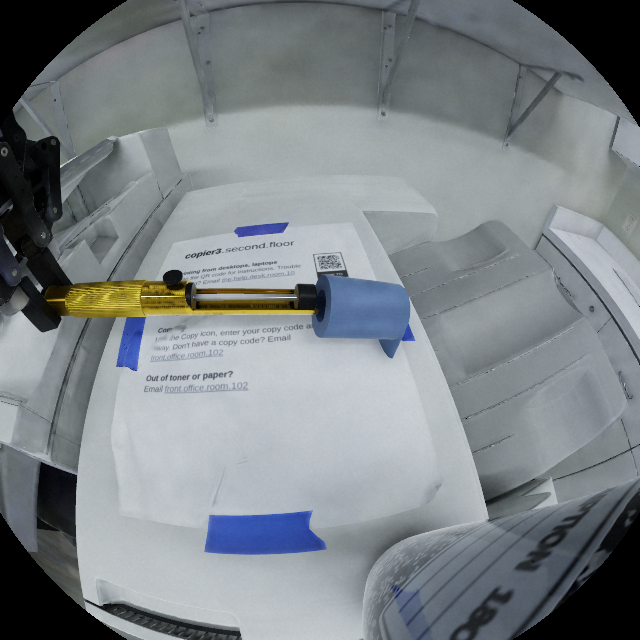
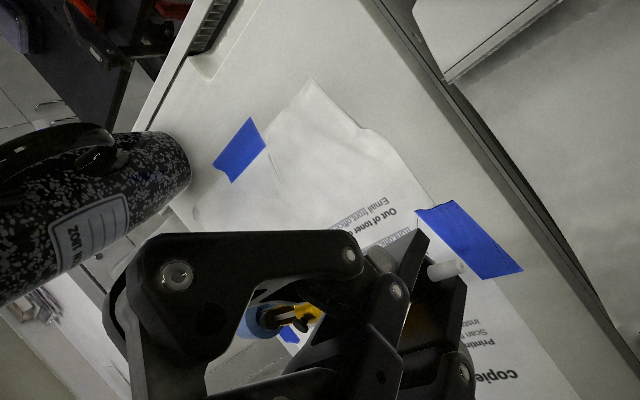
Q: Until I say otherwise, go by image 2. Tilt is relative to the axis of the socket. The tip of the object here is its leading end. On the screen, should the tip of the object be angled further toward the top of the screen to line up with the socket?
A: Yes
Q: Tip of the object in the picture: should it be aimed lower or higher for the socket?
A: higher
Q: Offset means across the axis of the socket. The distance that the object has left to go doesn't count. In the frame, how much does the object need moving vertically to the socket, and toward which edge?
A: 3.6 mm, toward the top edge
